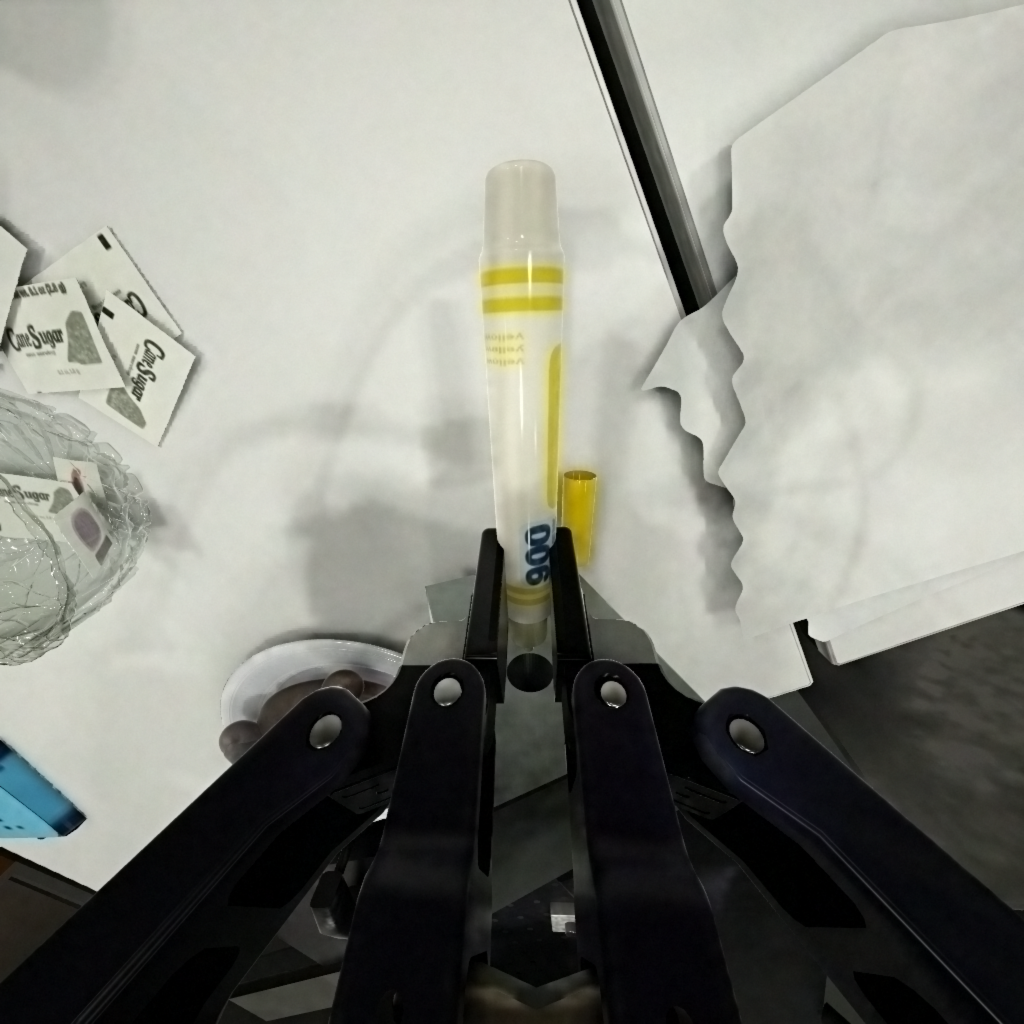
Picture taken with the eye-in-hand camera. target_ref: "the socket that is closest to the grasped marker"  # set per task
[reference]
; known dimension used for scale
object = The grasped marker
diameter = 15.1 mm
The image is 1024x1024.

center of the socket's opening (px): (530, 671)
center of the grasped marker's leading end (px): (528, 649)
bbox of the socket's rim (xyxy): [506, 653, 553, 692]
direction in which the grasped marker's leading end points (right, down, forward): [0.04, 0.88, 0.48]
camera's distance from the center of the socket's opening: 12.7 cm
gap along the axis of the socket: 12.1 mm
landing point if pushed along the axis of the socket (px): (529, 677)
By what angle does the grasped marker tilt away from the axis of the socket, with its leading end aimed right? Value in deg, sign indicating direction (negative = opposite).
0
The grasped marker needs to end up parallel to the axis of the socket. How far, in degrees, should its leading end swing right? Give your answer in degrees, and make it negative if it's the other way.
0
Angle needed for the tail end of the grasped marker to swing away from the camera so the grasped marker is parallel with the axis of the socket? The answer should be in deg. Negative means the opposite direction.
+5
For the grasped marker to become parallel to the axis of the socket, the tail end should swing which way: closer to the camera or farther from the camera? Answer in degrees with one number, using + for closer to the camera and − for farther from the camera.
-5
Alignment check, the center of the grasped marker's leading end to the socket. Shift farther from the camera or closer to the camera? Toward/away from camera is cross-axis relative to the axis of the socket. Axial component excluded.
farther
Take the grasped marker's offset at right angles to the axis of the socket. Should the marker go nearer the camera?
No
